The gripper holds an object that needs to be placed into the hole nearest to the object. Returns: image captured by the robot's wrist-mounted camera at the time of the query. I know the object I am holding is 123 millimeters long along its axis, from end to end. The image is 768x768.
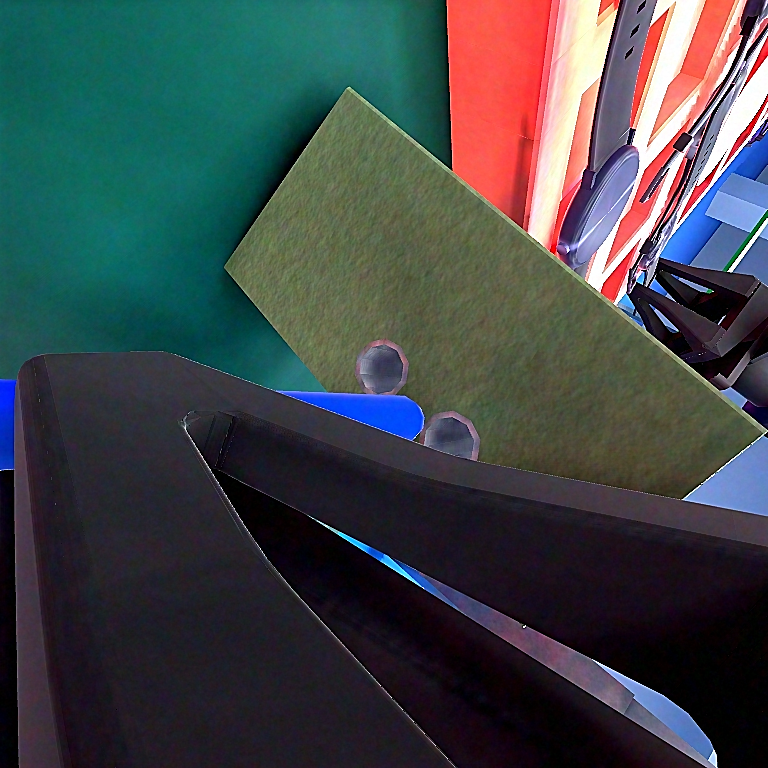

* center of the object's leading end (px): [411, 419]
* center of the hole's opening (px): [448, 443]
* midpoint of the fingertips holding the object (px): [87, 404]
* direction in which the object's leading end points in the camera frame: [0.67, 0.04, 0.74]
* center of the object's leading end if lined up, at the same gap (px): [428, 447]
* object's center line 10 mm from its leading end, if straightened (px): [383, 421]
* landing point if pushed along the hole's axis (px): [431, 418]

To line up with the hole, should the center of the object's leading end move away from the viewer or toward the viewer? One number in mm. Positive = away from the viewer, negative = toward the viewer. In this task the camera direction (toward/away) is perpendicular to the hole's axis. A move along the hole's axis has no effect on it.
-2.5

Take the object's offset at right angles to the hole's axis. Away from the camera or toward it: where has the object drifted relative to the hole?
Away from it

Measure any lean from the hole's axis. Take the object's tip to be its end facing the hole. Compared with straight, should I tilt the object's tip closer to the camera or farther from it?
Farther from the camera.

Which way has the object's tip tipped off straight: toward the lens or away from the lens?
Toward the lens, by 15°.
